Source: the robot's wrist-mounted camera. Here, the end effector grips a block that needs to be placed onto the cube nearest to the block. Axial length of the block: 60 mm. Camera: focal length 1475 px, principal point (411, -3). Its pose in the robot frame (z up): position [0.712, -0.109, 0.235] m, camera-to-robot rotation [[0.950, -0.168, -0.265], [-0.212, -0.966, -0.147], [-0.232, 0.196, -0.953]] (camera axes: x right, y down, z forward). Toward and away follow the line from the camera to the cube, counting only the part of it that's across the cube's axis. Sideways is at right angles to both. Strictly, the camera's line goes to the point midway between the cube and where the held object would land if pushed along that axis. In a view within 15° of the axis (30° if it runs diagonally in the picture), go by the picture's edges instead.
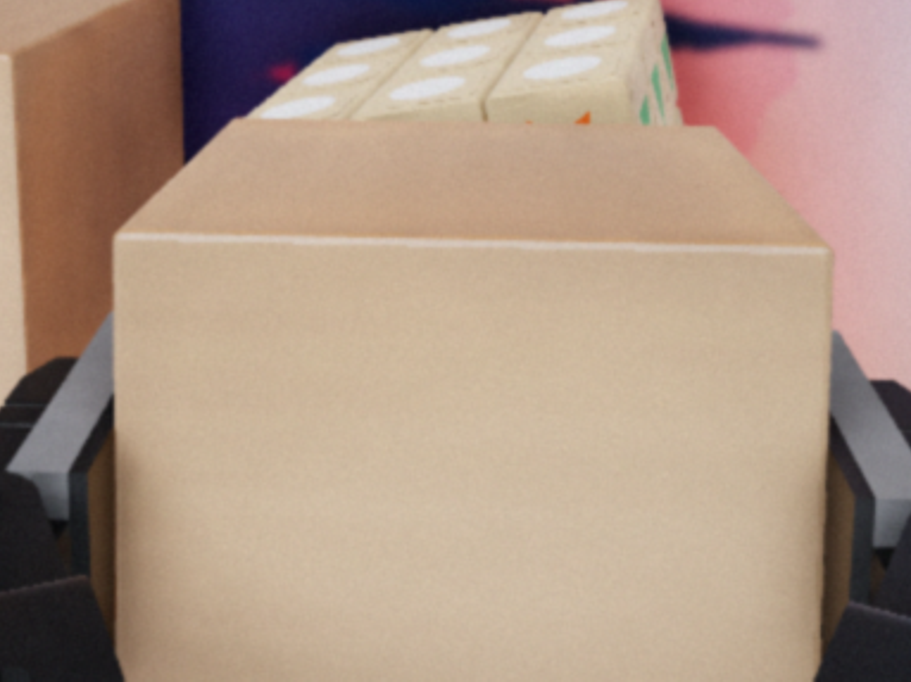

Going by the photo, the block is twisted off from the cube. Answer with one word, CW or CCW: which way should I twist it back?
CCW
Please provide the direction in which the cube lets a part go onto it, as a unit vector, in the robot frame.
[0.00, 0.00, -1.00]
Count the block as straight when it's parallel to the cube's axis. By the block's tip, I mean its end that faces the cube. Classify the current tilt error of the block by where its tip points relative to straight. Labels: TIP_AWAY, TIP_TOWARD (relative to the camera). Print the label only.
TIP_AWAY
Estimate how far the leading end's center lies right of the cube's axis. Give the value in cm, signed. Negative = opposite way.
+0.43
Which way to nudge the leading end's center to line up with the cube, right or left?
left
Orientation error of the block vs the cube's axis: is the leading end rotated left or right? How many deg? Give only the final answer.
7° left
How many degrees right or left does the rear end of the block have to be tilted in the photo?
7° left.
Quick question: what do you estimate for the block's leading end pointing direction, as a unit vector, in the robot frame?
[-0.21, -0.08, -0.97]
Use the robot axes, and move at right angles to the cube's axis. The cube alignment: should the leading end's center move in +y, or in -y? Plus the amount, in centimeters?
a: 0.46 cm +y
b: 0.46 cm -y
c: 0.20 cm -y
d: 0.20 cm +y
d
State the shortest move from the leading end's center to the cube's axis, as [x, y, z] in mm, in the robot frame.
[-3.8, 2.0, 0.0]
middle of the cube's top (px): (454, 312)
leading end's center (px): (469, 358)
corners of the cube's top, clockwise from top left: (210, 140), (625, 76), (707, 489), (303, 521)
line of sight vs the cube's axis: 26°
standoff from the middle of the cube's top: 1.08 cm
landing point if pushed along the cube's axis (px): (485, 323)
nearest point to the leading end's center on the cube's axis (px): (436, 346)
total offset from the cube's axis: 0.43 cm
